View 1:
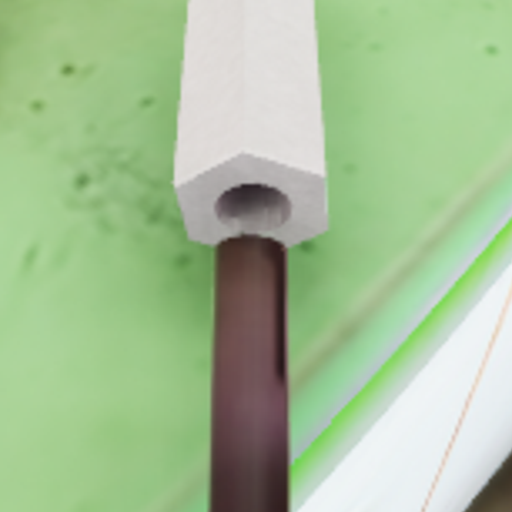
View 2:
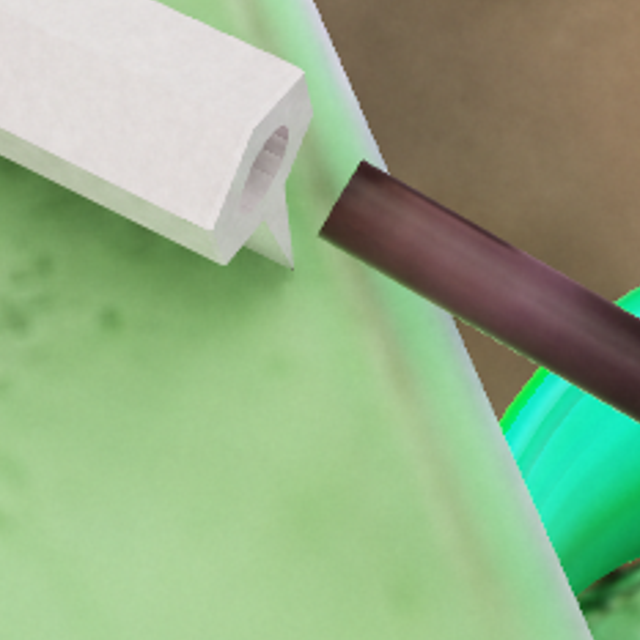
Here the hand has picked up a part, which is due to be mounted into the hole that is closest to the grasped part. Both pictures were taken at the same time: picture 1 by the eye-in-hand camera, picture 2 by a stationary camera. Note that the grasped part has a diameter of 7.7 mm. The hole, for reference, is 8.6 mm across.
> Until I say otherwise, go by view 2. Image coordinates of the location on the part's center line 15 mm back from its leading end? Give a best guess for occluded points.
(495, 287)
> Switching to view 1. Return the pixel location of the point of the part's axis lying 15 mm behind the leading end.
(249, 391)
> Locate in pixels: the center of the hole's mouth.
(253, 209)
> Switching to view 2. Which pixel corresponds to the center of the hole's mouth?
(264, 170)
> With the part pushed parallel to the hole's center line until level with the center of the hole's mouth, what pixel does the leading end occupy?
(261, 160)
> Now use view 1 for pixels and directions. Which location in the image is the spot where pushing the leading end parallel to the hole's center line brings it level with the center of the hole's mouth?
(250, 196)
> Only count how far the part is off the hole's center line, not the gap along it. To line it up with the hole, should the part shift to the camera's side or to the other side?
the other side
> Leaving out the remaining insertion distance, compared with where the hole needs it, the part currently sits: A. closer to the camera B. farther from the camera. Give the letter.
A
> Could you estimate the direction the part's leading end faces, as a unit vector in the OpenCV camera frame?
[0.01, -0.91, 0.42]
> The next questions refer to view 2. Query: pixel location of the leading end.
(339, 198)
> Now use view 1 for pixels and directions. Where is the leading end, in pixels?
(250, 251)
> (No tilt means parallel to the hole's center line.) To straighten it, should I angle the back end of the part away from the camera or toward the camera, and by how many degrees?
Toward the camera, 12 degrees
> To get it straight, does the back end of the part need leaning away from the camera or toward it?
Toward the camera
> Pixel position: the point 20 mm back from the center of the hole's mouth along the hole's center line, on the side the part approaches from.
(252, 367)
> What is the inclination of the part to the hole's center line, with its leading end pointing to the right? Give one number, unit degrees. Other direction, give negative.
0
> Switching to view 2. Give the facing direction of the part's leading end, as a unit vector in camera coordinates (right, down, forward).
[-0.86, -0.50, 0.07]
